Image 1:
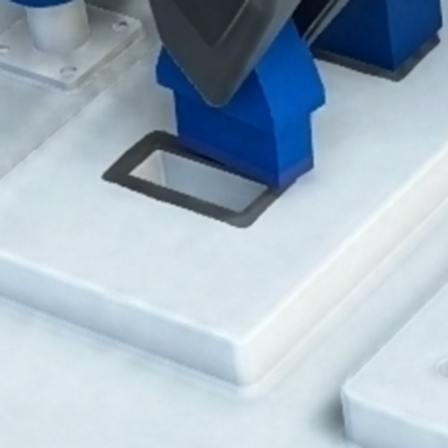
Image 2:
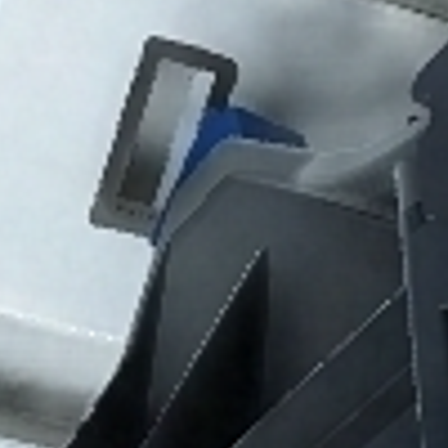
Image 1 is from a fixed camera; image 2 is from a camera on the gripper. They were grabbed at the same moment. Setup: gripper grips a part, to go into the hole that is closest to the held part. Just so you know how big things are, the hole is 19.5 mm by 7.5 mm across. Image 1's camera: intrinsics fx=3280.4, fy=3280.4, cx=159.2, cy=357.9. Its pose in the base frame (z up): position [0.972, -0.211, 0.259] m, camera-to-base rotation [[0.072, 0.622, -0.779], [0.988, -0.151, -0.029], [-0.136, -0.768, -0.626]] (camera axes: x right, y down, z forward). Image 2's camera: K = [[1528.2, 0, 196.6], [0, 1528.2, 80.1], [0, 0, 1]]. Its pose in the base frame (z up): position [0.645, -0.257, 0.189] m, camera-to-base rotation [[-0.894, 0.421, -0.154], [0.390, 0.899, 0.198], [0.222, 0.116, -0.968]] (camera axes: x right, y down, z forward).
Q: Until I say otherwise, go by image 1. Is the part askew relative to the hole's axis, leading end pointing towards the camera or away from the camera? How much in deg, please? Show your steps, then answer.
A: If it were straight, the part would be seen about 55° from end-on
It's seen about 58° from end-on
Its back end leans 58 - 55 = 3° away from the camera, so its leading end points towards the camera
Answer: 3° towards

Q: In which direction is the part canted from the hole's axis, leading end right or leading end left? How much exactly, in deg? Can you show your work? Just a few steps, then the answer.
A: Leading end at (245, 155)
10 mm back along its center line: (240, 90)
If it were straight, that would be at (236, 92)
The difference has a component of 4.2 px right
At about 7.73 px/mm, that's 4.2 / 7.73 = 0.5 mm
Its back end leans asin(0.5 / 10) = 3° that way, so its leading end points left
Answer: 3° left

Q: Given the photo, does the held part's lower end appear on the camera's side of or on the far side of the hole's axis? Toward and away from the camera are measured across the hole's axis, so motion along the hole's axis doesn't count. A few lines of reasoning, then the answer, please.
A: Image 1: leading end at (245, 155), hole at (197, 177)
Image 2: leading end at (202, 183), hole at (165, 141)
Let g be the gap along the axis, d the offset away from image 1's camera, and s the offset to the right in image 1
s ≈ 6.7 mm
In image 1 it looks 1.9 mm out along the axis: 0.81 g + 0.58 d - 0.01 s = 1.9
In image 2 it looks 1.4 mm across the axis (down is positive): -0.89 d + 0.47 s = 1.4
Solving: g = 1.0 mm, d = 2.0 mm
Answer: Far side

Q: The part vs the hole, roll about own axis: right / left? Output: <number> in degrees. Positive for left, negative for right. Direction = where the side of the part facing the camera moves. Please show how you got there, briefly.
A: Across its leading end, its midline runs from (228, 166) to (263, 144)
Matched to the hole, that would run from (230, 167) to (260, 143)
So it's rolled about 7° left
Answer: +7

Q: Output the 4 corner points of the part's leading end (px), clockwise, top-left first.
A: (177, 143), (212, 121), (314, 167), (279, 189)

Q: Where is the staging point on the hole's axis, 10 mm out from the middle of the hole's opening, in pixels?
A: (187, 115)

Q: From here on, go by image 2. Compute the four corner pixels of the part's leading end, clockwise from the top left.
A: (210, 105), (256, 125), (194, 261), (147, 242)

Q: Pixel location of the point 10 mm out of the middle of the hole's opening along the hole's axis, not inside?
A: (182, 154)

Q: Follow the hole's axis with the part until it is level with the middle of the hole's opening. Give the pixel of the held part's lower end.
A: (200, 182)

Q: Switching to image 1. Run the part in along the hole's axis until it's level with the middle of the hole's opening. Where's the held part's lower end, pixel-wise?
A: (246, 161)
